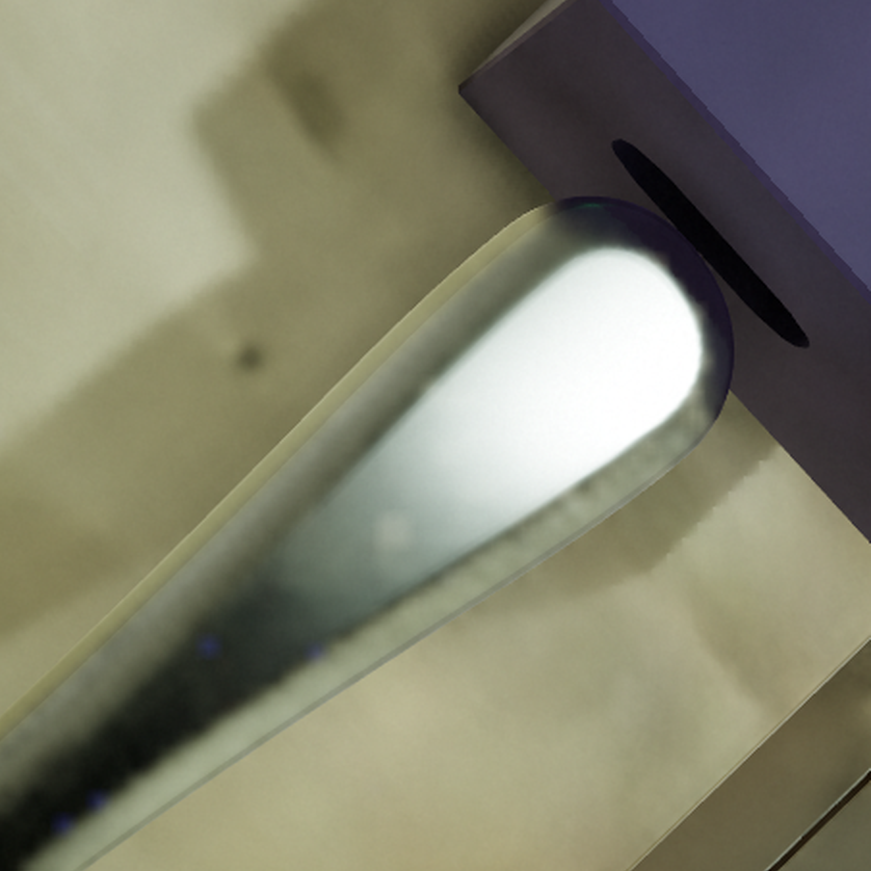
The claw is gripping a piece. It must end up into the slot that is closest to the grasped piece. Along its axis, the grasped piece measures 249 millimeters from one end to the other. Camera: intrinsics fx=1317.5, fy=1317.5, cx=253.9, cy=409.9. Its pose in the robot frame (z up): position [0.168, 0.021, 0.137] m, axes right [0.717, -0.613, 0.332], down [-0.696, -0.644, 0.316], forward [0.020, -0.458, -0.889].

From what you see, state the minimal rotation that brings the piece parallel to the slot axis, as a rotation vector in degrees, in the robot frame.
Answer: [0, -6, 10]
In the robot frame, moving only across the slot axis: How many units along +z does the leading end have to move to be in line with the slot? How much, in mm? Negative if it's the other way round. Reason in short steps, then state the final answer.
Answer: Move toward the bottom of the picture ≈ -0.1 mm, along [0.00, -0.81, 0.59]
Move to the far side ≈ 3.7 mm, along [0.00, -0.59, -0.81]
z: -0.1 × 0.59 + 3.7 × -0.81 = -3.1 mm
=> -3.1
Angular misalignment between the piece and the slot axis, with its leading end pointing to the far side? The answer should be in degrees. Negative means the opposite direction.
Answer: +11
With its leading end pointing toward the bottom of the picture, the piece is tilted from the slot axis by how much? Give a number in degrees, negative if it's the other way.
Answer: +5
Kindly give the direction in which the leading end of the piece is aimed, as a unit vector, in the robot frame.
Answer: [0.98, -0.18, -0.11]
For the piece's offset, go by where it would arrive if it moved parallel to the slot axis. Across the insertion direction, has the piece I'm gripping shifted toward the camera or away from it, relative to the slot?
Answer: It has shifted toward the camera.
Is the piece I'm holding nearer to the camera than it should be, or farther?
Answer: It's nearer than it should be.
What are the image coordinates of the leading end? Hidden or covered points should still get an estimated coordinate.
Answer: (696,260)
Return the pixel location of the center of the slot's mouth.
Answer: (710,244)
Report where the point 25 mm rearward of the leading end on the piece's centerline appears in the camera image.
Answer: (485,433)
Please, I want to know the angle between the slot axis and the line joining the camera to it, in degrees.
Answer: 70
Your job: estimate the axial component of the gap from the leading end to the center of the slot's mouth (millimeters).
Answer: 3.1
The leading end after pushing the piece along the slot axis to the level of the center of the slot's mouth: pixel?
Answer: (722,235)
